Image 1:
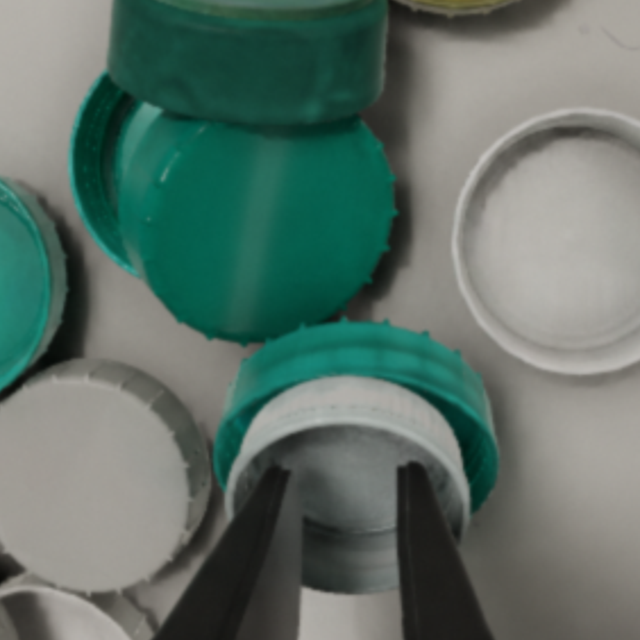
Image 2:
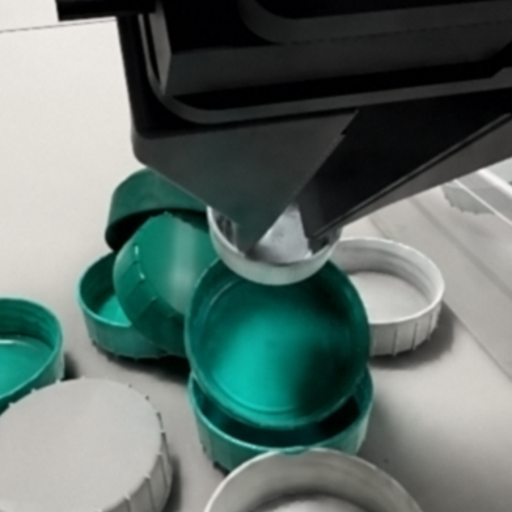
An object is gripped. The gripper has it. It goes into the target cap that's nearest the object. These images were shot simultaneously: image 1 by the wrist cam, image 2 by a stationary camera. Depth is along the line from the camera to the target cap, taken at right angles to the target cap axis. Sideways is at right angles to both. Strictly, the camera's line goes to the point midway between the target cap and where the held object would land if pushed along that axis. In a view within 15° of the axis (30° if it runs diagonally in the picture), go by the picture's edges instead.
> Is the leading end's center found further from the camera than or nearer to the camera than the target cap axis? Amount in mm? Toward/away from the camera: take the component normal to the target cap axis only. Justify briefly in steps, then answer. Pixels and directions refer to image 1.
Image 1: leading end at (351, 456), target cap at (355, 472)
Image 2: leading end at (271, 234), target cap at (278, 327)
Let g be the gap along the axis, d the offset away from image 1's camera, and s the offset to the right in image 1
s ≈ -0.5 mm
In image 1 it looks -2.0 mm out along the axis: 0.8 g + 0.6 d = -2.0
In image 2 it looks 16.0 mm out along the axis: 0.31 g - 0.74 d + 0.6 s = 16.0
Solving: g = 10.7 mm, d = -17.6 mm
Answer: 17.6 mm nearer
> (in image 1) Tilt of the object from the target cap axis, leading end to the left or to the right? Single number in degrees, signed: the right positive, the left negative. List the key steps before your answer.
Leading end at (351, 456)
10 mm back along its center line: (346, 514)
If it were straight, that would be at (348, 525)
The difference has a component of 1.9 px to the left
At about 8.79 px/mm, that's 1.9 / 8.79 = 0.2 mm
Its tail end leans asin(0.2 / 10) = 1° that way, so its leading end points to the right
Answer: 1
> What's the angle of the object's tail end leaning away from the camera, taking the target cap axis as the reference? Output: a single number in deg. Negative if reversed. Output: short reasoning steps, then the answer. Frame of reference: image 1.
Leading end at (351, 456)
10 mm back along its center line: (346, 514)
If it were straight, that would be at (348, 525)
The difference has a component of 9.2 px nearer to the camera
At about 4.9 px/mm, that's 9.2 / 4.9 = 1.9 mm
Its tail end leans asin(1.9 / 10) = 11° that way, so its leading end points further from the camera
Answer: -11
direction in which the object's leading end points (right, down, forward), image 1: [0.09, -0.63, 0.77]
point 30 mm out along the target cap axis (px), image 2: (305, 282)
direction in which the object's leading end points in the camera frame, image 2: [-0.03, 0.60, 0.80]
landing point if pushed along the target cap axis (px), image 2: (264, 252)
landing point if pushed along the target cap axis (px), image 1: (355, 390)
